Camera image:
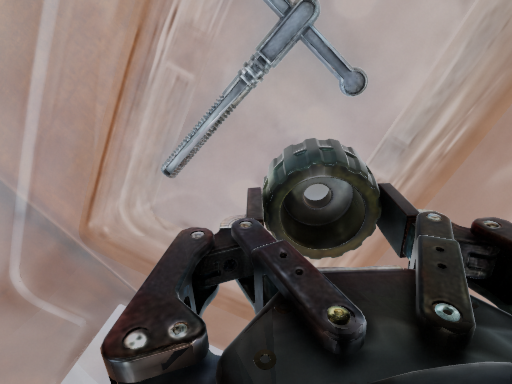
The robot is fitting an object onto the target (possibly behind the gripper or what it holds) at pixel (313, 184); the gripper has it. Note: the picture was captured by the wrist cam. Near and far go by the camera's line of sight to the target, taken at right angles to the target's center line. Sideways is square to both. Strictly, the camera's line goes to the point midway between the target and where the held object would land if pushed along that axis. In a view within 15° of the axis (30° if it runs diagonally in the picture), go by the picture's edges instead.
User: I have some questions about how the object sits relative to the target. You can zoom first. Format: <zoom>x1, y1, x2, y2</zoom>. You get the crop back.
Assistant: <zoom>210, 90, 370, 250</zoom>
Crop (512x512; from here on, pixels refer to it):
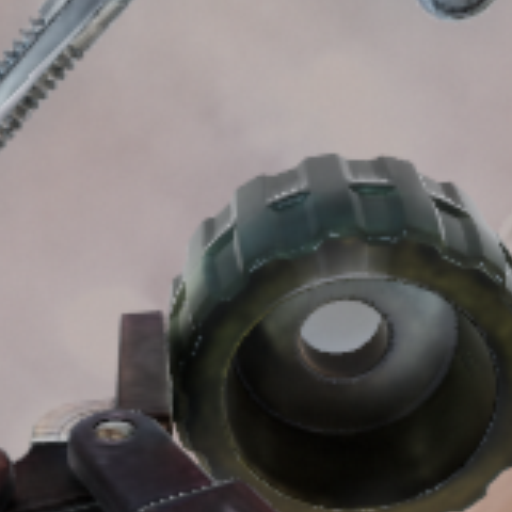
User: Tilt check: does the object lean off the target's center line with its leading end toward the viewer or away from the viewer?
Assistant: Toward
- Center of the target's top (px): x=332, y=301
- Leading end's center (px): x=337, y=313
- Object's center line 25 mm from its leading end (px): x=354, y=386
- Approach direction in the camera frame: [0.05, -0.38, 0.92]
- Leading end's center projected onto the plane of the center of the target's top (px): x=333, y=300
